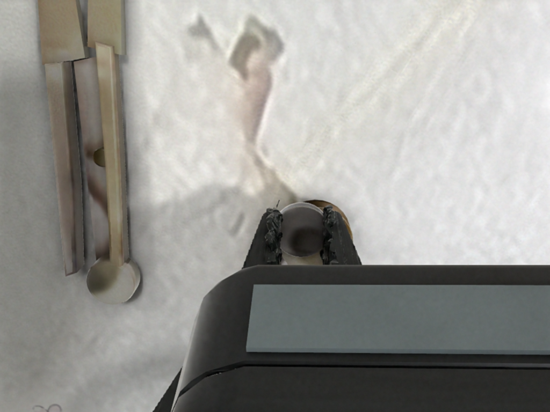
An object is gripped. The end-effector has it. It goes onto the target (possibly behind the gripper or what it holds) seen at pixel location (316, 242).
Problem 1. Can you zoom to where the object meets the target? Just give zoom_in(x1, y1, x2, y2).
zoom_in(220, 140, 410, 330)
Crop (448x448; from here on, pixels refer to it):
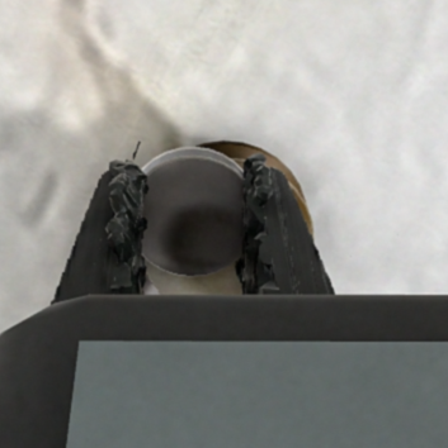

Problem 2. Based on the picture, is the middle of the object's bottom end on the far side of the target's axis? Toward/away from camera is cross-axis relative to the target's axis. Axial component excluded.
no
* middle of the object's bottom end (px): [191, 205]
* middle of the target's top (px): [226, 242]
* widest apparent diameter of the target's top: 175 px
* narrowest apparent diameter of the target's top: 160 px
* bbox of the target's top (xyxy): [139, 160, 314, 320]
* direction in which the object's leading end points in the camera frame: [0.04, -0.35, 0.94]
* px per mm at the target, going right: 7.4
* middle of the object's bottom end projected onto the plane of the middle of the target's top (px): [191, 202]
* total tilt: 2°
